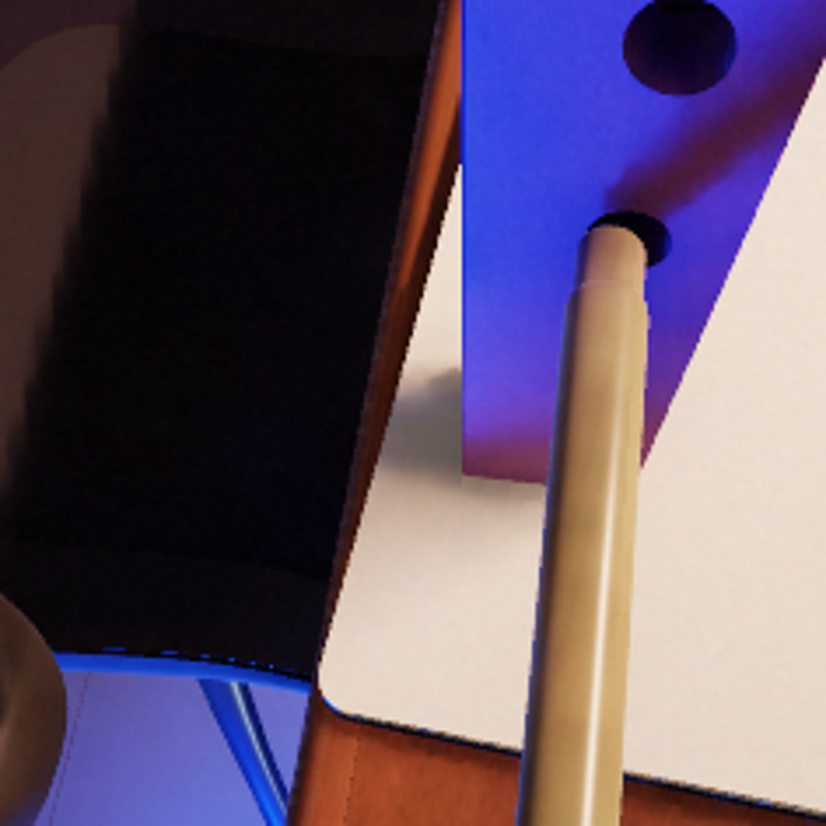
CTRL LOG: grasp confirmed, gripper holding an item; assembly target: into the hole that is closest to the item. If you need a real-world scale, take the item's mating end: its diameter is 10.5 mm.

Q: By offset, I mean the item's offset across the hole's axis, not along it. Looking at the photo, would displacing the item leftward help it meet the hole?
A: No

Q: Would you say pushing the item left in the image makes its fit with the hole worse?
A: Yes

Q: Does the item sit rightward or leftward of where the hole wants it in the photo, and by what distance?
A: Leftward, 2.2 mm

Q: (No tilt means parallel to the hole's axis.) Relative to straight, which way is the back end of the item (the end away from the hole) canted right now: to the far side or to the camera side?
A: Camera side

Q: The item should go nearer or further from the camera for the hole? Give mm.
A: Further, 4.1 mm.

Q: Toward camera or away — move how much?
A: 4.1 mm away from the camera.

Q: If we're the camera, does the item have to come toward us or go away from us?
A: away from us
